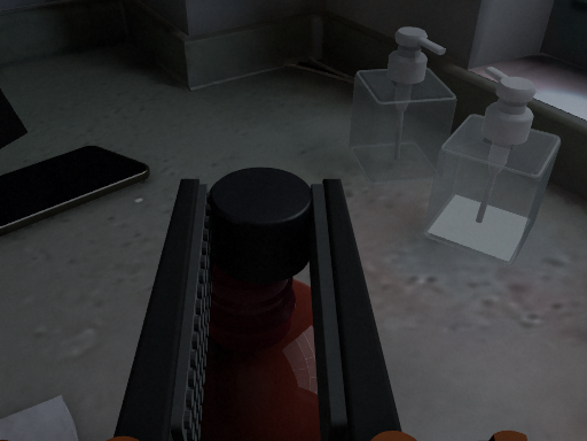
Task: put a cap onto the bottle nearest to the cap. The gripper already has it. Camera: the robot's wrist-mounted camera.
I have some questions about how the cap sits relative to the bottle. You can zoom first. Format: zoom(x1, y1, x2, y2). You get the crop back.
zoom(170, 110, 360, 300)
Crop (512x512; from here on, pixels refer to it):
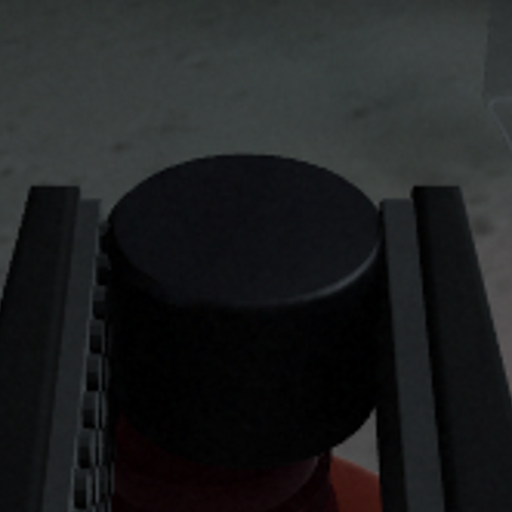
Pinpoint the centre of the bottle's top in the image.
[208, 413]
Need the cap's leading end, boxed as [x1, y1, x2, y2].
[114, 302, 379, 471]
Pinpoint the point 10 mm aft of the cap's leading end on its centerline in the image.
[247, 298]
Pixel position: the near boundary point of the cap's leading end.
[251, 472]
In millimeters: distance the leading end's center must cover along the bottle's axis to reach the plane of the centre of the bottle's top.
2.4 mm
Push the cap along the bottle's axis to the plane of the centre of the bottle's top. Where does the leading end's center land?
[248, 400]
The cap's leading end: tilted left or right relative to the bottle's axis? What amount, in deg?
left, 1 deg
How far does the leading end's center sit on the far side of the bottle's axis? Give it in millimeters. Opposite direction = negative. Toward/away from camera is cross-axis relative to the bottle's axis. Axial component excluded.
1.8
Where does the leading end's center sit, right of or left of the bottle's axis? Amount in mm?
right, 4.0 mm
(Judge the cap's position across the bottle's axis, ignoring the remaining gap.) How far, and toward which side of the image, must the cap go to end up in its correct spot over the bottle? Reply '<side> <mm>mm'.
left 4.0mm
